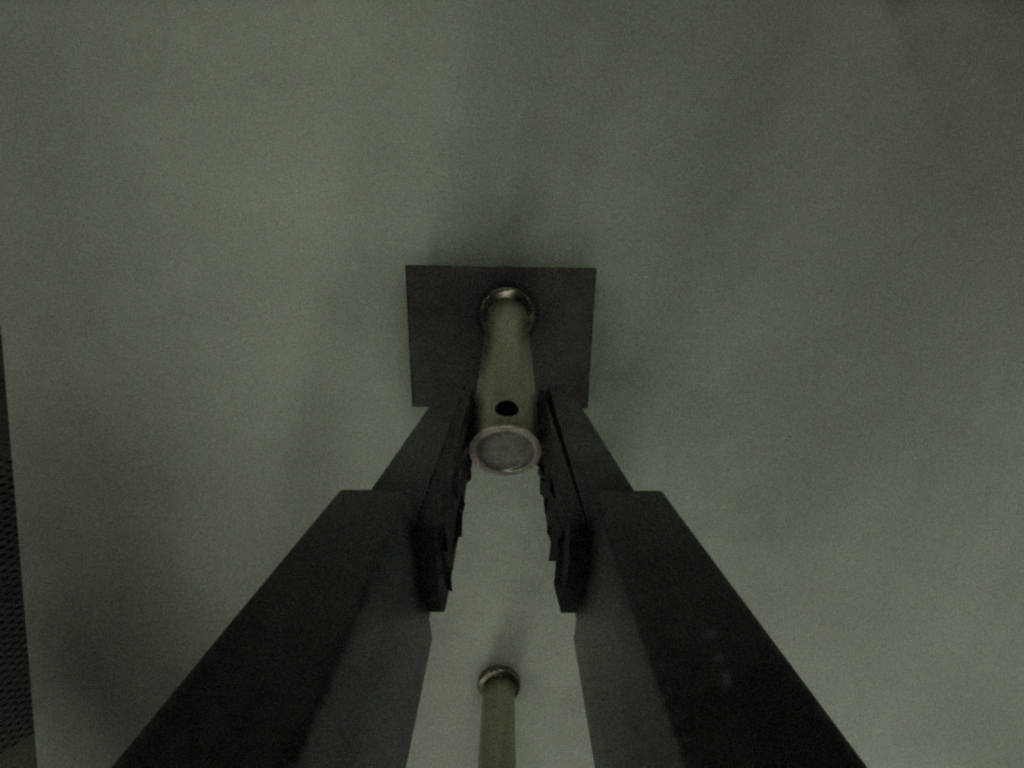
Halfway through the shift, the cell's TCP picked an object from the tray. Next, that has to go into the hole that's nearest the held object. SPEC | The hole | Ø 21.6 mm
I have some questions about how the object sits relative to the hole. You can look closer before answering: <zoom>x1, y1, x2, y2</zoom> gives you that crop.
<zoom>280, 90, 700, 510</zoom>
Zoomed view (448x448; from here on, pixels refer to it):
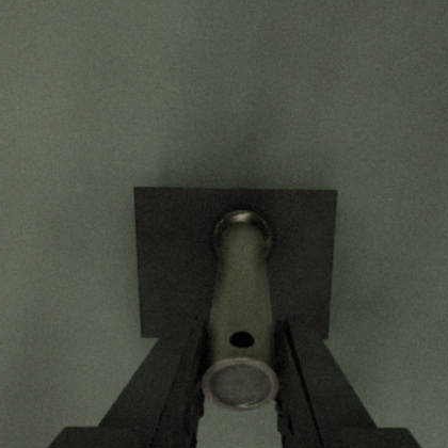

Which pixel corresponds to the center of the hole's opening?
(243, 239)

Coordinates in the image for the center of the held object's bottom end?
(242, 238)

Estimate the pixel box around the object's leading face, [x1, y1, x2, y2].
[213, 209, 271, 264]

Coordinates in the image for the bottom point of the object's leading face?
(242, 264)

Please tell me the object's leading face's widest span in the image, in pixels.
58 px

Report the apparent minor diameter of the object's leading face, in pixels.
54 px

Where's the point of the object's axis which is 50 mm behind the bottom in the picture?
(241, 336)

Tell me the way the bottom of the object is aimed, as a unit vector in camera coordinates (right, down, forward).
[-0.01, -0.59, 0.81]

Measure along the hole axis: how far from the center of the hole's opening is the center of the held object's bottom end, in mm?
Unclear when looking along the axis: about 7 to 20 mm. A side view would help.

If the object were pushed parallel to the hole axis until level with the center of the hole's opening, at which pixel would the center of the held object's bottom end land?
(242, 239)

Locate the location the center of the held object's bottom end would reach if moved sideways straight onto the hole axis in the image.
(242, 238)

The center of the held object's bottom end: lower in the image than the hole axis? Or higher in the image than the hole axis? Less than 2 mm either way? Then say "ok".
ok

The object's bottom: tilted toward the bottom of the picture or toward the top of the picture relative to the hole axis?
Up

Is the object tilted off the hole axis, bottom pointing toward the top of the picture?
Yes
